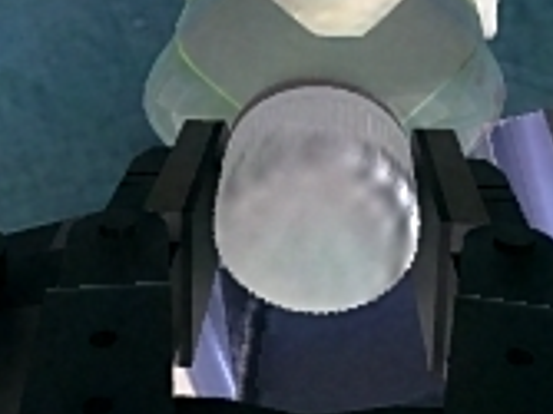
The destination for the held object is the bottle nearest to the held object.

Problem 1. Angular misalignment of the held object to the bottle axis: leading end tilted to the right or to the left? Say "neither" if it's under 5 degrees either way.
neither
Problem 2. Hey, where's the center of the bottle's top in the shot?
[316, 161]
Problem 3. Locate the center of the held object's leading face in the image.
[318, 167]
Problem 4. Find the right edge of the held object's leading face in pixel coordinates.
[412, 175]
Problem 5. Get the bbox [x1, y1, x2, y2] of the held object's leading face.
[224, 85, 412, 244]
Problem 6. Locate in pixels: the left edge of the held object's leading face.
[224, 160]
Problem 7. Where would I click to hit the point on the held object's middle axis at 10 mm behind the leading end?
[316, 204]
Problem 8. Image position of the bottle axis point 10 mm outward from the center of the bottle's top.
[313, 195]
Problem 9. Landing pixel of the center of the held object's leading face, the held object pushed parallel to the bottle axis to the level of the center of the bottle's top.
[319, 159]
